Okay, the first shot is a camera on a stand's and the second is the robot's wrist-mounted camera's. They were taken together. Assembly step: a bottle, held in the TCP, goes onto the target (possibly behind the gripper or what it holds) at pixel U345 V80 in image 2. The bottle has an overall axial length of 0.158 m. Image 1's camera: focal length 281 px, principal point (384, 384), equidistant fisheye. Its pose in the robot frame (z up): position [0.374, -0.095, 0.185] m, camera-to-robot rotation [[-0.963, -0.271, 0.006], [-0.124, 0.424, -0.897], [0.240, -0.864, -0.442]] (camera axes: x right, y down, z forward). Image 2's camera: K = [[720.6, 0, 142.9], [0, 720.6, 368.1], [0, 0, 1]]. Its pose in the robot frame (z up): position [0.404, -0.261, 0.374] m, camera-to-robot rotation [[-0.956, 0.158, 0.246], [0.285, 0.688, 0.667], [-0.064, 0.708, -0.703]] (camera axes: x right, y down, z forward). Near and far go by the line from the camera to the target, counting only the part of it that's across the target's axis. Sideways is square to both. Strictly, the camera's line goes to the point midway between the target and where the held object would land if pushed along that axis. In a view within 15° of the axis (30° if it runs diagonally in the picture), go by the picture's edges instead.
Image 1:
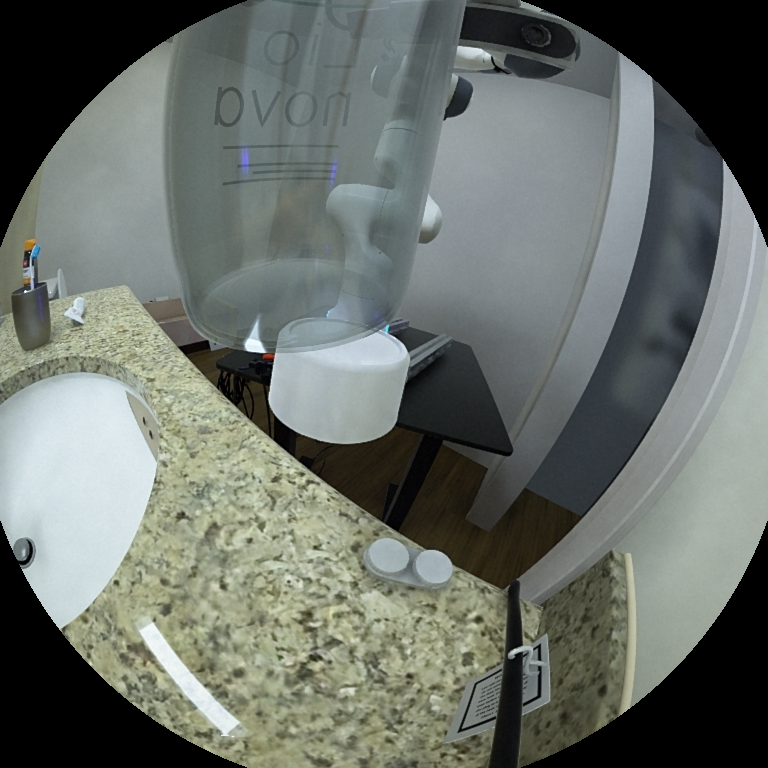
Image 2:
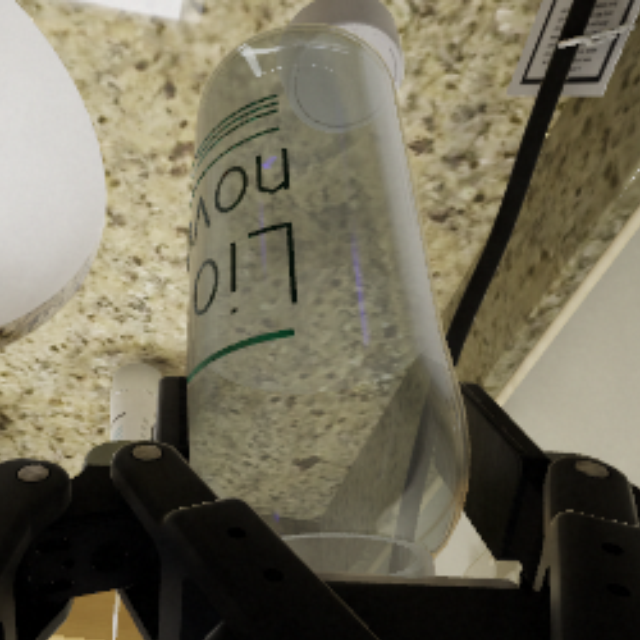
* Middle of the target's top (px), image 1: (346, 336)
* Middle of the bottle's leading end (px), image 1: (294, 294)
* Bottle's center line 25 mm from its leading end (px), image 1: (296, 196)
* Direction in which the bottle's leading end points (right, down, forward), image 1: [-0.14, 0.74, 0.66]
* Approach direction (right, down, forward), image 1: [-0.24, 0.86, 0.44]
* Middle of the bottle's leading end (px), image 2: (293, 105)
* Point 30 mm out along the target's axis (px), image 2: (360, 129)
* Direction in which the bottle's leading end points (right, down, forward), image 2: [0.05, -0.87, 0.49]
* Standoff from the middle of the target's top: 7.4 mm
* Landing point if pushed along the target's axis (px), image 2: (291, 93)
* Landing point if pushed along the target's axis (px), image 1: (291, 322)
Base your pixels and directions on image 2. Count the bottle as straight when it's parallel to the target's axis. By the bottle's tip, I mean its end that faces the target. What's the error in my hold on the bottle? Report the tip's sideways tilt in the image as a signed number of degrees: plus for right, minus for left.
5°
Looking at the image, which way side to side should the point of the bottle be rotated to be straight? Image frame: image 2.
Left
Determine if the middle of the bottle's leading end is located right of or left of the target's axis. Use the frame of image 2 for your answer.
Left
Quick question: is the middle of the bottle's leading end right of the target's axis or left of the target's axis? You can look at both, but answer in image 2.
Left
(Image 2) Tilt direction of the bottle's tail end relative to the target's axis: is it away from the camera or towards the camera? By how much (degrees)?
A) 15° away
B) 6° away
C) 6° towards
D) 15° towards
A
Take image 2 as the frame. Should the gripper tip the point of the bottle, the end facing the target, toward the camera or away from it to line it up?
Away from it
